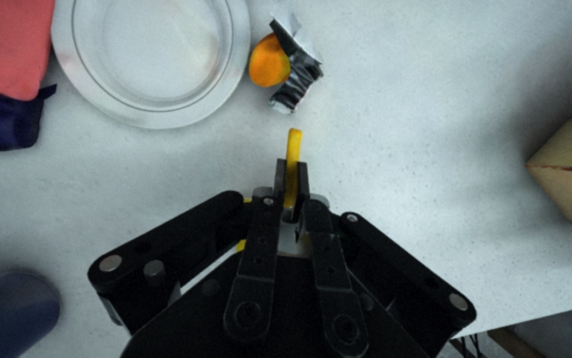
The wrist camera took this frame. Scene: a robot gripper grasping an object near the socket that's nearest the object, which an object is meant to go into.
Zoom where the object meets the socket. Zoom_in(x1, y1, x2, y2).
zoom_in(220, 120, 360, 260)
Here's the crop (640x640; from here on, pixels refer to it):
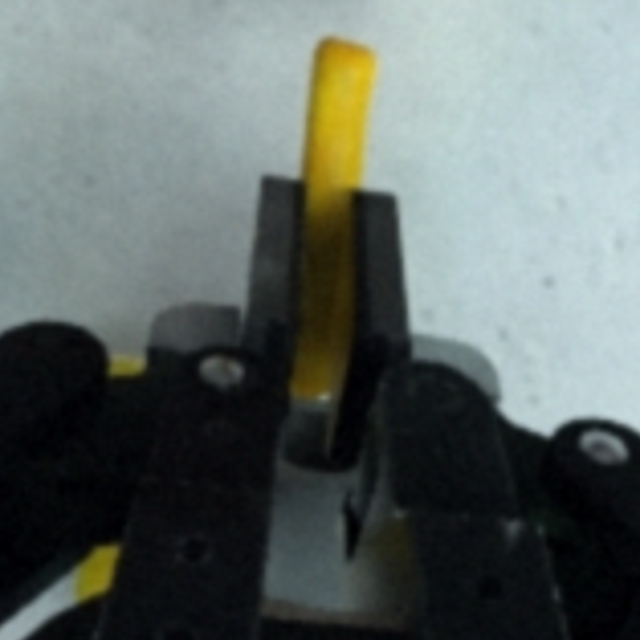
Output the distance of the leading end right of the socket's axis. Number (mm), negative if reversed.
-4.8
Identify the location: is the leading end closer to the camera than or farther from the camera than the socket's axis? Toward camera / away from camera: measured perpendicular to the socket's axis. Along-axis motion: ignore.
closer
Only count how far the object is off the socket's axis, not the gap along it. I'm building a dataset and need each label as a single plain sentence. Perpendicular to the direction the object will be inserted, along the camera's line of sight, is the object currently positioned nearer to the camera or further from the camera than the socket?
It is positioned nearer to the camera.
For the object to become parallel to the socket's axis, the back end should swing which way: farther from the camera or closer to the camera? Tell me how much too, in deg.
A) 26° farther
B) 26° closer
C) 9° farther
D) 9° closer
D
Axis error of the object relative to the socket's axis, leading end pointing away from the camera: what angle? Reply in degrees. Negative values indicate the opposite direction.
-9
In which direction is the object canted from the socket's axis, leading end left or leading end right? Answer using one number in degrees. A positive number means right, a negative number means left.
3
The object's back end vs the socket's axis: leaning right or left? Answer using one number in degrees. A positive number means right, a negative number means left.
-3
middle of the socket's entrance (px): (316, 439)
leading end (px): (295, 389)
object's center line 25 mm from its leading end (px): (320, 231)
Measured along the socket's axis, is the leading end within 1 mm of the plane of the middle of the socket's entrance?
no
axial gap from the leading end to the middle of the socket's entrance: 9.2 mm
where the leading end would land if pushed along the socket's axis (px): (285, 440)
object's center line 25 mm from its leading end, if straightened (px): (327, 240)
